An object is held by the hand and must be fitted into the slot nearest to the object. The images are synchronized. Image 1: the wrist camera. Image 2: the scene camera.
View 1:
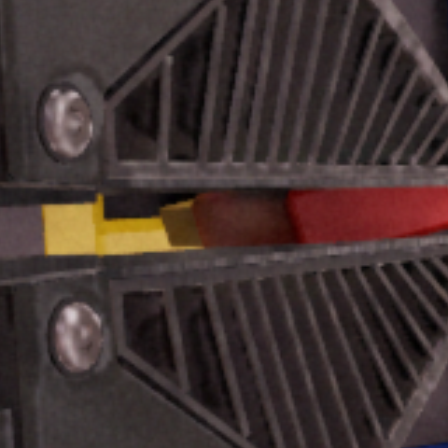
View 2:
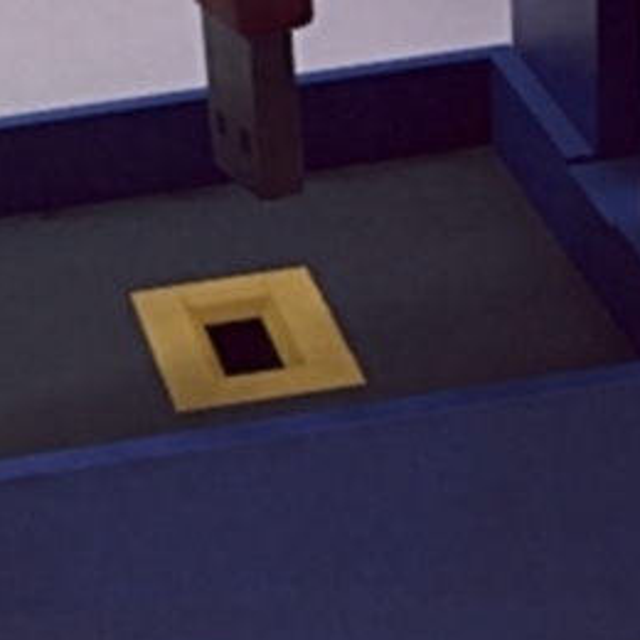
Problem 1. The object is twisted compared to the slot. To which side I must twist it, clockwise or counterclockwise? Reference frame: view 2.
Clockwise
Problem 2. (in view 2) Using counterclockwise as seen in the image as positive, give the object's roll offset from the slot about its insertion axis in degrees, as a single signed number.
12
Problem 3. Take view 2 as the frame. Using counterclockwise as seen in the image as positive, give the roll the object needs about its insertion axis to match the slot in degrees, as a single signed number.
-12
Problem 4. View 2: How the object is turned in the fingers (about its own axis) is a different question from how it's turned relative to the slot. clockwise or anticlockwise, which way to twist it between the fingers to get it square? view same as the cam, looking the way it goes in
clockwise
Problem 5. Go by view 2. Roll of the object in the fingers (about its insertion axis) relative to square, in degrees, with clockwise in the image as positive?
-13°
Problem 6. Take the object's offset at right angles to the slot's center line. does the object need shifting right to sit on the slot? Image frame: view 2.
no
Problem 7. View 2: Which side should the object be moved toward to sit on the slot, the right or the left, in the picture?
left
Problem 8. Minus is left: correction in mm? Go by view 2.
-2.4 mm
